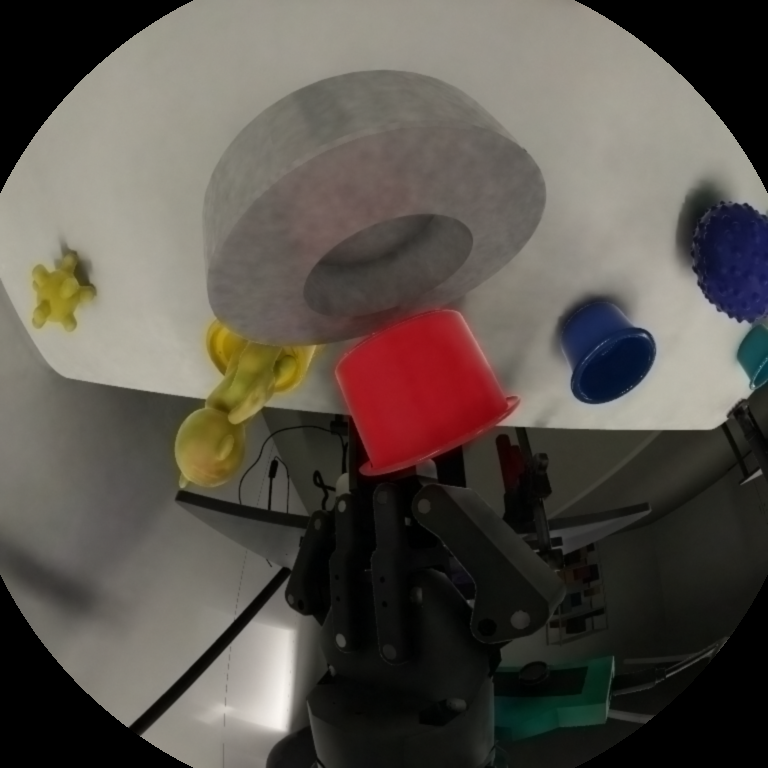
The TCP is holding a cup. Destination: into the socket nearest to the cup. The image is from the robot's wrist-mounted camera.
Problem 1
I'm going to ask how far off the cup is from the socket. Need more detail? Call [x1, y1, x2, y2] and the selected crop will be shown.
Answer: [190, 170, 520, 500]
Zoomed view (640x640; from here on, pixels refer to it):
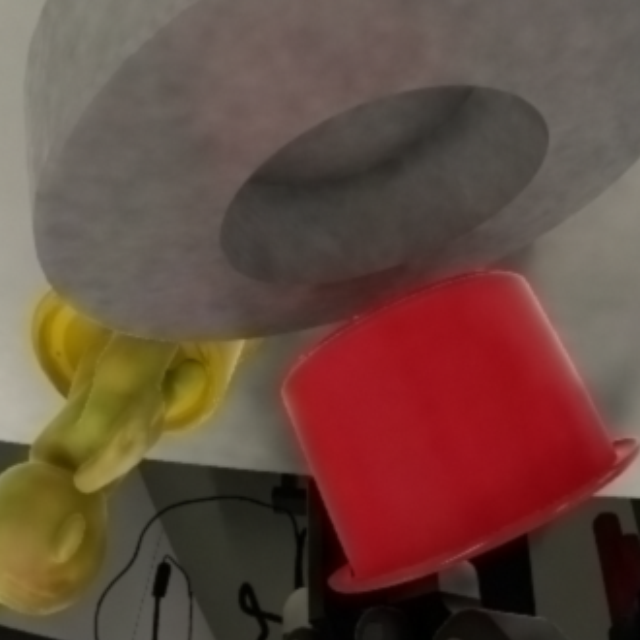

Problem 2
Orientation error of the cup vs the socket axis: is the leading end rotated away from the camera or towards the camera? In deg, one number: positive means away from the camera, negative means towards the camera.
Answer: -1

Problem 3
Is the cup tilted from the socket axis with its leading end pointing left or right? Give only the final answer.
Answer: Left

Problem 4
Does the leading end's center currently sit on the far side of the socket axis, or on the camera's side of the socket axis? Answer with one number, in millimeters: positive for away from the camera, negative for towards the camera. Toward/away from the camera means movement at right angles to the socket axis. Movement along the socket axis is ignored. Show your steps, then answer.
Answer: Leading end at (401, 331), socket at (390, 203)
Gap along the axis ≈ 15.5 mm
Pushed straight in, it lands at (376, 268)
Its miss has a component of 54.9 px away from the camera
Scale that way ≈ 2.01 px/mm
Offset = 54.9 / 2.01 = 27.3 mm
So: 27.3

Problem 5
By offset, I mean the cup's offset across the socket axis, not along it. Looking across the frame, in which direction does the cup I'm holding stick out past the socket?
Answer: To the left.

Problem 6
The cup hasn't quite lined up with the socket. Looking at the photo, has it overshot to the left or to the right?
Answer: It has overshot to the left.

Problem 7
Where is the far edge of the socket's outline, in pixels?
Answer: (409, 260)

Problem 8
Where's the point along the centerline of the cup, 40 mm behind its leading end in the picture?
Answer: (481, 504)

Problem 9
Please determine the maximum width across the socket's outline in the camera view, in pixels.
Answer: 347 px

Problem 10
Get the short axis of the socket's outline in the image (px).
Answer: 162 px

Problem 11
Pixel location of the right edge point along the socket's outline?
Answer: (547, 148)

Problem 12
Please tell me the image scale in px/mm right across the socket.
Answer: 5.7

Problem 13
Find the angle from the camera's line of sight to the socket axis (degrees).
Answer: 63 degrees

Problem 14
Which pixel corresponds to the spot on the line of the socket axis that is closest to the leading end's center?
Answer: (423, 280)
